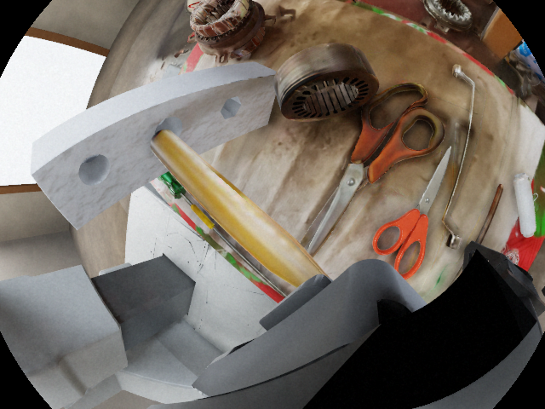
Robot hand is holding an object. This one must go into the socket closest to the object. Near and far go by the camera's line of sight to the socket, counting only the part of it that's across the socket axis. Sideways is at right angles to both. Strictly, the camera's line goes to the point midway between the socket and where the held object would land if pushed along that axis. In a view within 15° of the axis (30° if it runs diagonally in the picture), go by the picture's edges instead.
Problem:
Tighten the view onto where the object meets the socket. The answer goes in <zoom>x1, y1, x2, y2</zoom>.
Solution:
<zoom>100, 90, 240, 230</zoom>
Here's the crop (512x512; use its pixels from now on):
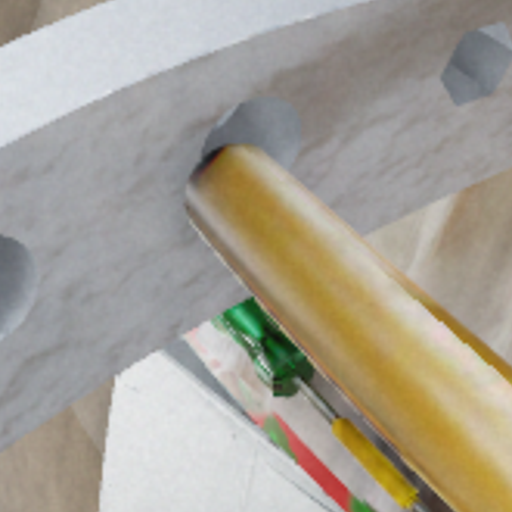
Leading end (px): (222, 181)
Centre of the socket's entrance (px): (251, 151)
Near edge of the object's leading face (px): (198, 156)
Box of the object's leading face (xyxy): [181, 139, 261, 221]
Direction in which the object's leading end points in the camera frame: [-0.73, -0.64, 0.23]
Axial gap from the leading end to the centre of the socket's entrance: 7.0 mm
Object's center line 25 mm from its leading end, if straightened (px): (278, 244)
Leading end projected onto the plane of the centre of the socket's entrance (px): (208, 165)

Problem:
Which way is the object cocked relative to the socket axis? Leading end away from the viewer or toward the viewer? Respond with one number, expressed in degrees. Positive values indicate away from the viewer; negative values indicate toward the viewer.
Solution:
-1

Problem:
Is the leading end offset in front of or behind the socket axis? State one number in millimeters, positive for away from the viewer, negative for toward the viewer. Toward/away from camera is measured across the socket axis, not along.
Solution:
-5.8

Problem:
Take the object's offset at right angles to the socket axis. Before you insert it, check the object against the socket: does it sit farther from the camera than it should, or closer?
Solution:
Closer
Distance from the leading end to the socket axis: 10.6 mm
